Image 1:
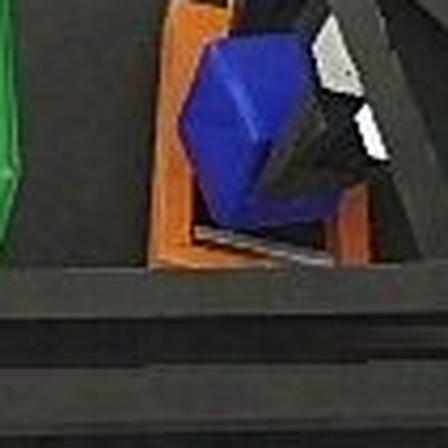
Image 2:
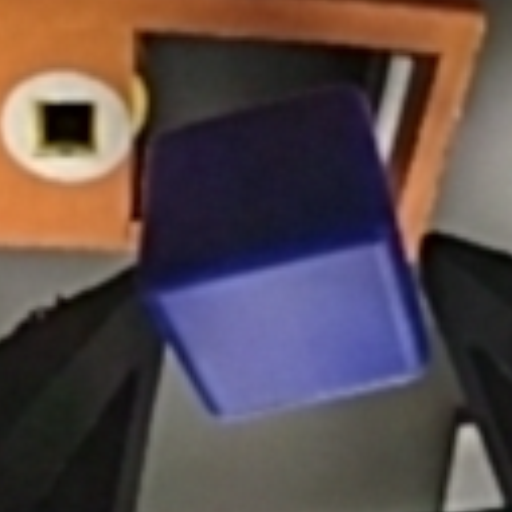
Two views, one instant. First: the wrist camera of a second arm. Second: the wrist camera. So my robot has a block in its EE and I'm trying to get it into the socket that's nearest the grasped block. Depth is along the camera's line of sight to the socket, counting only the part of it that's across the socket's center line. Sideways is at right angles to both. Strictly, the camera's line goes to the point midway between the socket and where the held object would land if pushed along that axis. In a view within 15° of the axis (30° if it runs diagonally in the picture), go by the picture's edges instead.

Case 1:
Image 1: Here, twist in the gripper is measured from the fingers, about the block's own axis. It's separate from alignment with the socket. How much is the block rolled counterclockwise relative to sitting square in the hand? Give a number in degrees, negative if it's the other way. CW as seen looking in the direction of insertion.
11
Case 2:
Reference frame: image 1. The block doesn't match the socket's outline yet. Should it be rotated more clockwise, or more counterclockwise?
It should be rotated more clockwise.
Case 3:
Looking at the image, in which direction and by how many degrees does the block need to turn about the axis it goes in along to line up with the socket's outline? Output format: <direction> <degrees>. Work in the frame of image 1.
clockwise 22
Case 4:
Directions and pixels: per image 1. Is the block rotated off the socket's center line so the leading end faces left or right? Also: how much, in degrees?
Left, 1°
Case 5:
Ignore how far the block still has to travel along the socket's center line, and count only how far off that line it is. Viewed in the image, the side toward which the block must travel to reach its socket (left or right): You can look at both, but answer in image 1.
Right
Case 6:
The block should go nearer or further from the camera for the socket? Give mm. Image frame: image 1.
Further, 2 mm.
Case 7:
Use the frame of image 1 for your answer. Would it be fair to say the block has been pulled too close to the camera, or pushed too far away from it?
pulled
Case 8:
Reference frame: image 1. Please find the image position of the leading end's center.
(251, 174)
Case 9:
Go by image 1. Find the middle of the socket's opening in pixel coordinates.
(265, 187)
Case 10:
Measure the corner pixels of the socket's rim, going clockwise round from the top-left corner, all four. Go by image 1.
(195, 106), (334, 135), (342, 276), (190, 245)
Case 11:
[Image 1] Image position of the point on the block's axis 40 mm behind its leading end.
(289, 82)
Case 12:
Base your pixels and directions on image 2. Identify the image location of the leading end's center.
(277, 180)
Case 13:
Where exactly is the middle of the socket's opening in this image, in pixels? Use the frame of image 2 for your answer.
(275, 139)
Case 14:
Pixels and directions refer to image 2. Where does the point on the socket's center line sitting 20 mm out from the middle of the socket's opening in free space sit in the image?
(281, 207)
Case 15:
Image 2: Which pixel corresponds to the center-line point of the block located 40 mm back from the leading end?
(293, 335)
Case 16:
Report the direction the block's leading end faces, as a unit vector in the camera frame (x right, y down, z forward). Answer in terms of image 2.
[-0.09, -0.69, 0.72]
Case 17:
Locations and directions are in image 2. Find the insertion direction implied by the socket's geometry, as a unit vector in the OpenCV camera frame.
[-0.08, -0.70, 0.71]
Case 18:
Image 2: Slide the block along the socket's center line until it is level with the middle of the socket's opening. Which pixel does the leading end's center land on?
(275, 163)
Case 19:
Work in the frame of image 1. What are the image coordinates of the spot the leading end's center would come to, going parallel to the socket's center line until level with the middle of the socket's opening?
(247, 186)
